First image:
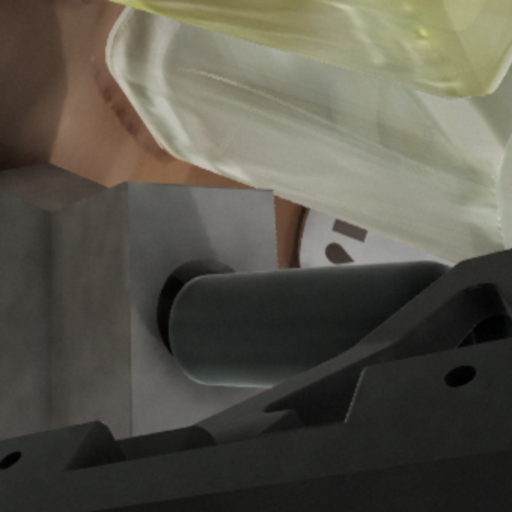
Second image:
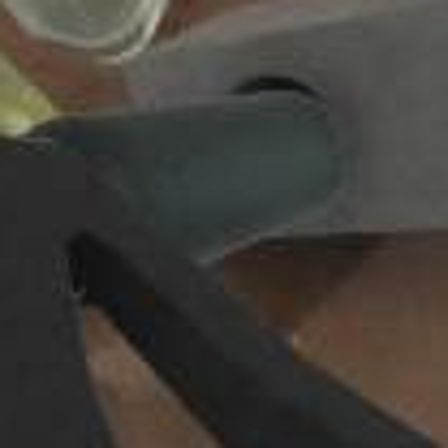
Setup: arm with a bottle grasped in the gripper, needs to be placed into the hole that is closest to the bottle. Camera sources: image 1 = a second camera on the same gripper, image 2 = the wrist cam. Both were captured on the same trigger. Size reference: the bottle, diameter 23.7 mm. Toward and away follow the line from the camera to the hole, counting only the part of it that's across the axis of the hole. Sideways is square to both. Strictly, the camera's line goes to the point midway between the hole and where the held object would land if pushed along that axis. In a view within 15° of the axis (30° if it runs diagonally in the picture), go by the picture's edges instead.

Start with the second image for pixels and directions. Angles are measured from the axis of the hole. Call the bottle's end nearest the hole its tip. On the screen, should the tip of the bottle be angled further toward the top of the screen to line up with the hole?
Yes
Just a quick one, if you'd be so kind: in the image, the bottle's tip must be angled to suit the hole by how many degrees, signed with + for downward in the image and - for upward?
-11°
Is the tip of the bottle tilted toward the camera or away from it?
away
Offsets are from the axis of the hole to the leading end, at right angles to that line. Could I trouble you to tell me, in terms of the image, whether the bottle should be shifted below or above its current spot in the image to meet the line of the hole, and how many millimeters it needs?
Above, 3 mm
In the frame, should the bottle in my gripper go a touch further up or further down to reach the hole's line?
up
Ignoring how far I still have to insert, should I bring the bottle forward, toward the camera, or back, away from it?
I should bring it back.
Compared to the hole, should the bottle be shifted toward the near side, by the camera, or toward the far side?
Toward the far side, 2 mm.
